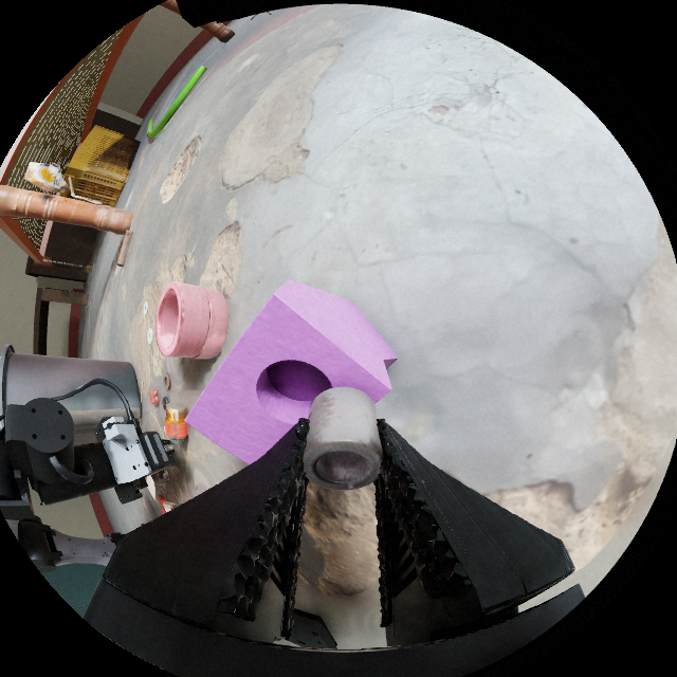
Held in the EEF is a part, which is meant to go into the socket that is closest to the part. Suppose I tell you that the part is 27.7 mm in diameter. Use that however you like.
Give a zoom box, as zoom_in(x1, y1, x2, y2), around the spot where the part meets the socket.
zoom_in(180, 290, 500, 610)
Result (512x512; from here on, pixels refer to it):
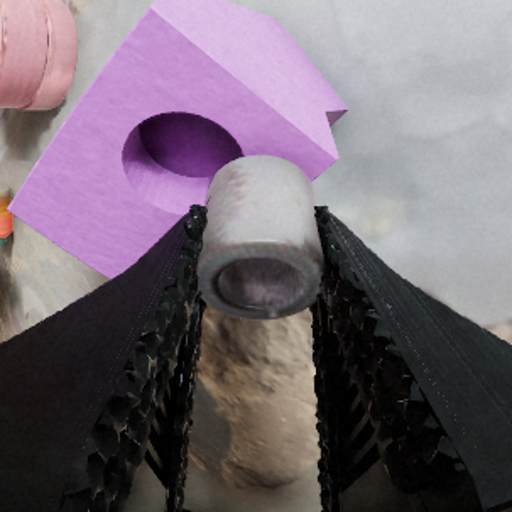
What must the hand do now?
Move the part 20.5 mm to the left and 5.5 mm toward the viewer. Then guide it straight in.
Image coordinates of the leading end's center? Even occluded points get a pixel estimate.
(260, 197)
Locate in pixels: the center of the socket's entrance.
(182, 167)
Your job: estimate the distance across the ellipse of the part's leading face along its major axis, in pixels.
107 px
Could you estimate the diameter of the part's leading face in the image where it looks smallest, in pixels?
81 px
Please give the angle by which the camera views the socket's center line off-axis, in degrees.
36 degrees
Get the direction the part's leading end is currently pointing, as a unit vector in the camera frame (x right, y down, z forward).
[0.01, -0.40, 0.92]
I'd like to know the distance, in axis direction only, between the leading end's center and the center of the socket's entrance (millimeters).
1.1 mm
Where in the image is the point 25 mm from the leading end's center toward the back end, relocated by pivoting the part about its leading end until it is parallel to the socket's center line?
(261, 270)
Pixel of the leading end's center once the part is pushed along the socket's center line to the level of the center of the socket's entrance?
(260, 194)
